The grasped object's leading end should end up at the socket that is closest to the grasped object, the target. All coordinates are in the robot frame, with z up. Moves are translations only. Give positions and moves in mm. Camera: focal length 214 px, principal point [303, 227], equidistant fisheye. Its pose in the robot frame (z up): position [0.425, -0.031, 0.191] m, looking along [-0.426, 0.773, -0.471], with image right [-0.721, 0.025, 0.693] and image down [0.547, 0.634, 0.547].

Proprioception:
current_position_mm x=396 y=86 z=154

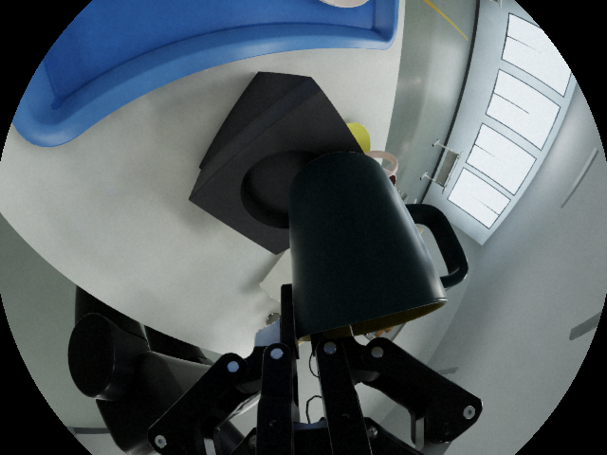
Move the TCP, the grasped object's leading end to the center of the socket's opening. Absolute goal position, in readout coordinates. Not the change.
x=420 y=93 z=129
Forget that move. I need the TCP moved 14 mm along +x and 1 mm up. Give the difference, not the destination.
x=14 y=0 z=1
